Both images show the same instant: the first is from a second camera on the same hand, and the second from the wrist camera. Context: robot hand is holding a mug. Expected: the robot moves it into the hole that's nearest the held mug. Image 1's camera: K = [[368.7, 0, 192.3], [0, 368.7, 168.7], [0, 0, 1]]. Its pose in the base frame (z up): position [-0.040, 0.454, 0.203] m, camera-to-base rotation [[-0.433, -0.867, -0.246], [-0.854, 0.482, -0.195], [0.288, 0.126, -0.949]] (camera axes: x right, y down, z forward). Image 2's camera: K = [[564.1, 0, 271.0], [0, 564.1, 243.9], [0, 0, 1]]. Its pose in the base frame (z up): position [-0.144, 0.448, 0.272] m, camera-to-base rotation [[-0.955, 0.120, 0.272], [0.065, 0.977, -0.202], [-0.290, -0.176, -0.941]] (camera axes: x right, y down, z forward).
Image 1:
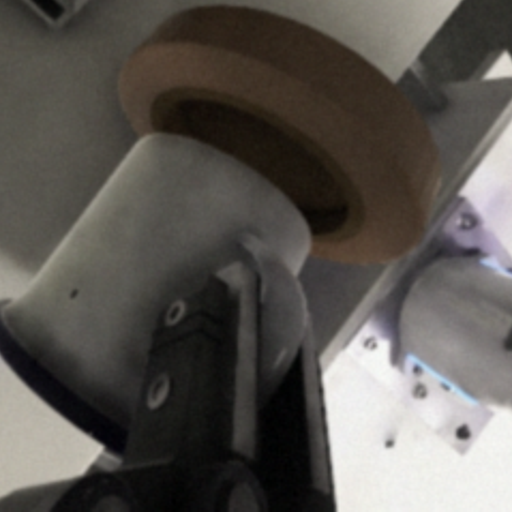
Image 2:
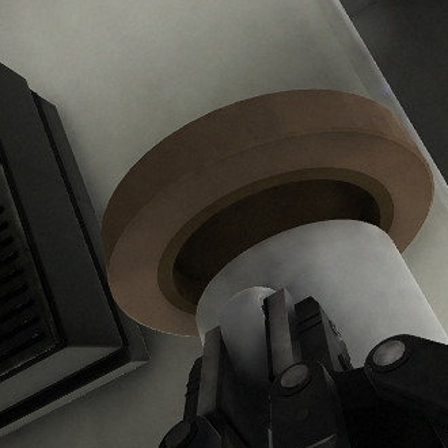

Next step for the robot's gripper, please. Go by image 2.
Swing the mug's rear end 2 degrees to the left, pivoting on its leading end. Shift the mug 1 mm to the left and 8 mm nearer to the camera. Then push it straight in.
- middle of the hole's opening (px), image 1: (245, 174)
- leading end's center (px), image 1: (223, 191)
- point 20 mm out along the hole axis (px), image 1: (219, 214)
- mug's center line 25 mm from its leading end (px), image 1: (191, 242)
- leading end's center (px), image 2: (293, 280)
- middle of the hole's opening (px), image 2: (279, 254)
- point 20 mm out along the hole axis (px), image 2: (296, 298)
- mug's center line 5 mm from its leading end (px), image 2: (297, 291)
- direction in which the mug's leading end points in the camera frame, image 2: [-0.34, -0.78, 0.52]
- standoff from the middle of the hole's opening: 9 mm
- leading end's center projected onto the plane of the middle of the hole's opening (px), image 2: (286, 262)
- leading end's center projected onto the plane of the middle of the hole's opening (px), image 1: (233, 175)

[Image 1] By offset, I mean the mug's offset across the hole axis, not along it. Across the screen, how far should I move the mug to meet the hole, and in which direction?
4 mm to the right

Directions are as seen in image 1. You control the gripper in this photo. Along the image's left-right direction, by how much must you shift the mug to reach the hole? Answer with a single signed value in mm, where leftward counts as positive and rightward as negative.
-4 mm
